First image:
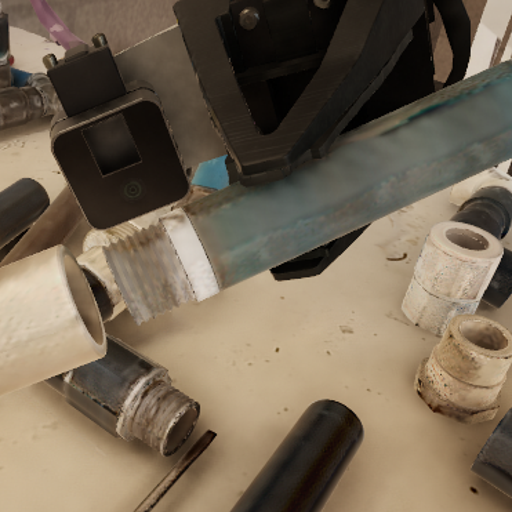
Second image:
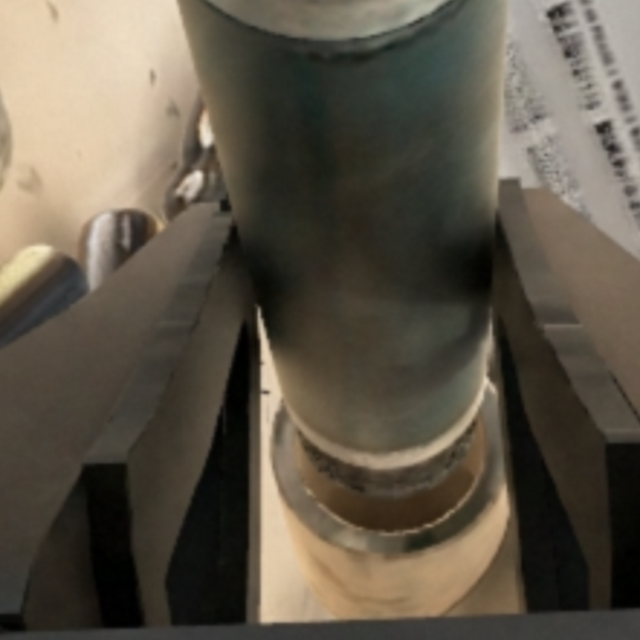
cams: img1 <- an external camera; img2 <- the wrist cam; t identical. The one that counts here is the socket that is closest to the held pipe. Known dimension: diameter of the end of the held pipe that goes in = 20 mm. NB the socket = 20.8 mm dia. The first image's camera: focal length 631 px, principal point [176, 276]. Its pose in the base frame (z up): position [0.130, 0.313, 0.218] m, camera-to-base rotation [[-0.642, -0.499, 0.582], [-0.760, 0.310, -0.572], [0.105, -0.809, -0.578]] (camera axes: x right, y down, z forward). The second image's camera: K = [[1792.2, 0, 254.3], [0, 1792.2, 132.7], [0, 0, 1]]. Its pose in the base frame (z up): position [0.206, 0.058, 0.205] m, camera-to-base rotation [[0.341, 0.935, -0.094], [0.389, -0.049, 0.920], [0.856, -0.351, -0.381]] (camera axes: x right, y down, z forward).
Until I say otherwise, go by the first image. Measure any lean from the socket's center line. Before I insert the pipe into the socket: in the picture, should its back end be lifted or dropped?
Dropped

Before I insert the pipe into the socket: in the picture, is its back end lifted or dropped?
Lifted

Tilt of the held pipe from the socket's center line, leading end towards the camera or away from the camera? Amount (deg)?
4 degrees towards

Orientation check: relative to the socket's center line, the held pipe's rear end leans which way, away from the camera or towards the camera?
away
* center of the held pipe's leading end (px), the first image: [119, 286]
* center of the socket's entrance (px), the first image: [84, 299]
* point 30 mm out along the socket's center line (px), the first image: [207, 252]
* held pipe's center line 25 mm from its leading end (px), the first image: [220, 240]
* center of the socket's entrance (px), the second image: [389, 440]
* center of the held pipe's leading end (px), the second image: [386, 410]
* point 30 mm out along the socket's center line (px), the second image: [376, 327]
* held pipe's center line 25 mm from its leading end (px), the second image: [378, 332]
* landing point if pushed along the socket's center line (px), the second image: [389, 440]
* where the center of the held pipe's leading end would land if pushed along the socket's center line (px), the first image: [84, 300]
